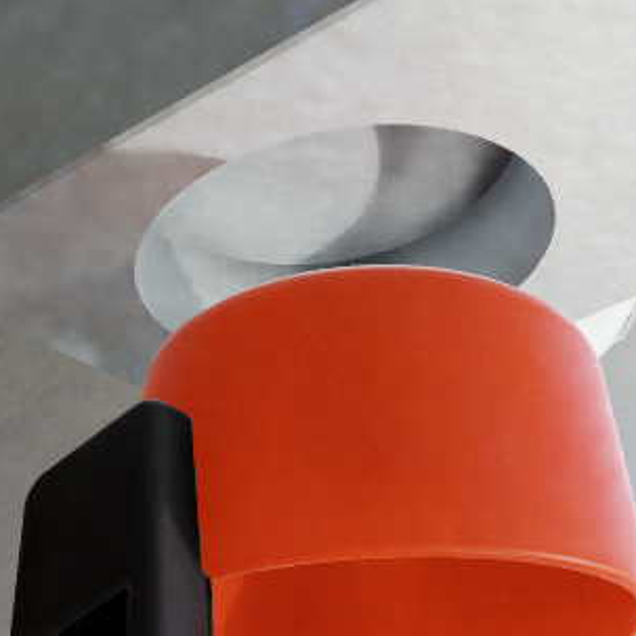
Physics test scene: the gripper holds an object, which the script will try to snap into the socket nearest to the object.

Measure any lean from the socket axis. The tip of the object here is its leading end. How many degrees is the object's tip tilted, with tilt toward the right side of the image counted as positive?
8°

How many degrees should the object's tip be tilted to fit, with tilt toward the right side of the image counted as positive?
-8°

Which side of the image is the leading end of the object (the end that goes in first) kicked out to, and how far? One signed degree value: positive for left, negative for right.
-8°

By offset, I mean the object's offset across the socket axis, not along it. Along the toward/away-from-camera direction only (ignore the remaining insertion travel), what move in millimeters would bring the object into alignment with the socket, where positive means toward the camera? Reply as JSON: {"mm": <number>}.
{"mm": -5.3}

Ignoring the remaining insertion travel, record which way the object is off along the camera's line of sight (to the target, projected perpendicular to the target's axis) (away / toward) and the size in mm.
Toward, 5.3 mm

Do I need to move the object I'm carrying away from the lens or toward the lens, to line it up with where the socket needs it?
I need to move it away from the lens.
